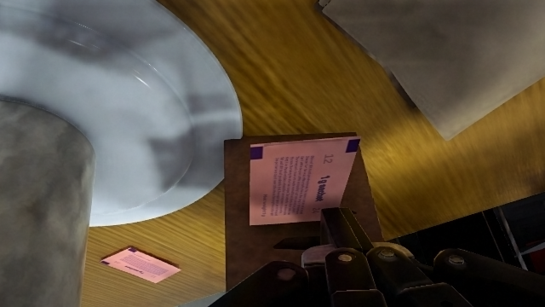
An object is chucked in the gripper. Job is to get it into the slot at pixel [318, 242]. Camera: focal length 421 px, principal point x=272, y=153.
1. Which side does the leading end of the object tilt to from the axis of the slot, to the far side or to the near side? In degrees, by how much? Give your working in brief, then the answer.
If it were straight, the object would be seen about 28° from end-on
It's seen about 23° from end-on
Its back end leans 28 - 23 = 5° to the near side, so its leading end points to the far side
So: 5 degrees to the far side

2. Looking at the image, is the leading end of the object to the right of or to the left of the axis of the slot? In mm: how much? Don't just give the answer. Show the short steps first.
Leading end at x=292, y=222, slot at x=318, y=242
Gap along the axis ≈ 10.2 mm
Pushed straight in, it lands at x=290, y=233
Its miss has a component of 28.6 px left
Scale that way ≈ 2.36 px/mm
Offset = 28.6 / 2.36 = 12.1 mm
So: 12.1 mm left
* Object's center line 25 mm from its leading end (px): x=297, y=195
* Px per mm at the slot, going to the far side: 2.1
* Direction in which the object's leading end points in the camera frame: [-0.03, 0.53, 0.85]
